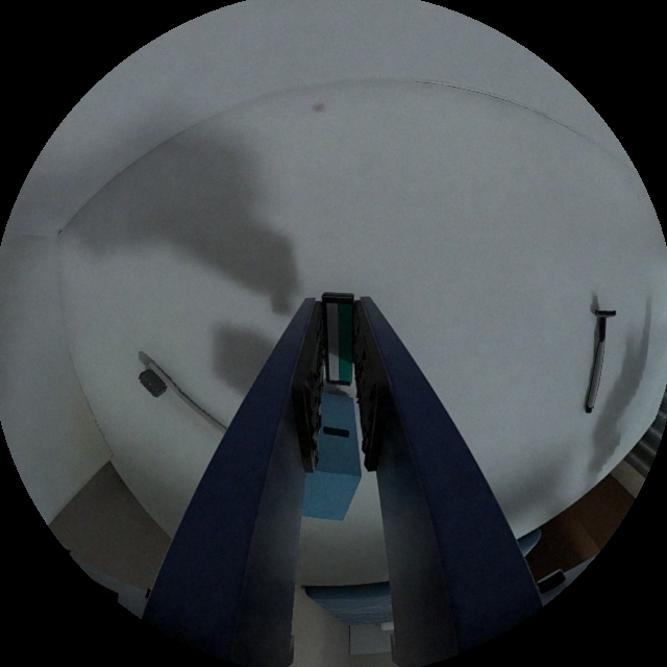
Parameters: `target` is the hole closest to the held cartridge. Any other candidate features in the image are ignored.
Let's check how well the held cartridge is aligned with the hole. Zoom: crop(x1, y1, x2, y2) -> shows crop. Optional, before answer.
crop(270, 300, 490, 520)
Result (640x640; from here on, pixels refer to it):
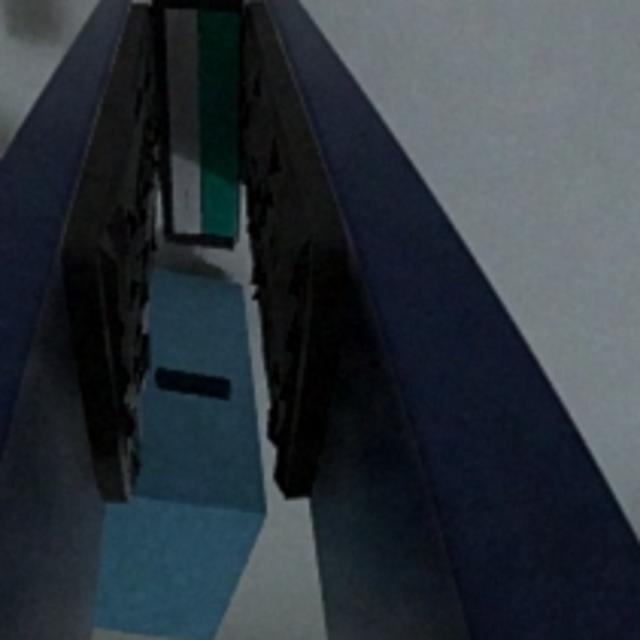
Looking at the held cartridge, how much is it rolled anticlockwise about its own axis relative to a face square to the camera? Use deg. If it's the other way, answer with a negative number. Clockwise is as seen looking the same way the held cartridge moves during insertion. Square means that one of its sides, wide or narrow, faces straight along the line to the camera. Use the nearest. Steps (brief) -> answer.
Across its leading end, its midline runs from [164, 233] to [239, 242]
Square to the camera, that would run from [163, 238] to [239, 237]
So it's rolled about 11° clockwise
Answer: -11
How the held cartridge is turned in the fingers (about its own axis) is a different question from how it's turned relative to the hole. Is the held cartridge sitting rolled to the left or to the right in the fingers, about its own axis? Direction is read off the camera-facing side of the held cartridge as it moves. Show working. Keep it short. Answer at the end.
Across its leading end, its midline runs from [164, 233] to [239, 242]
Square in the fingers, that would run from [163, 238] to [239, 237]
So it's rolled about 12° to the left
Answer: left
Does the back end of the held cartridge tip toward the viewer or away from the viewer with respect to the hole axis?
toward
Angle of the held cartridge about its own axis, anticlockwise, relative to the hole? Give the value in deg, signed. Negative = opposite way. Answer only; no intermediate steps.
-9
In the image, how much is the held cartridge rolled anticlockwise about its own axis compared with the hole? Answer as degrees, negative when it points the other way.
-9
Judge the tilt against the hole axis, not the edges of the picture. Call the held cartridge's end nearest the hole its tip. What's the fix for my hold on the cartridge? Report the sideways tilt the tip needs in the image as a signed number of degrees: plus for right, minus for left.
-10°
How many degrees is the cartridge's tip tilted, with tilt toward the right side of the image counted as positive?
10°
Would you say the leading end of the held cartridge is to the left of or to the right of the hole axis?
left
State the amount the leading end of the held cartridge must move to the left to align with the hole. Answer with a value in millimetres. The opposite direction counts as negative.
-3.8
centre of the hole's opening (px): [193, 383]
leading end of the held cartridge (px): [201, 238]
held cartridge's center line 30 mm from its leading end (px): [198, 48]
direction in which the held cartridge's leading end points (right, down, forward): [0.03, 0.87, 0.49]
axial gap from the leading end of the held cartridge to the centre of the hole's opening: 24.4 mm
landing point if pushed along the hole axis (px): [170, 373]
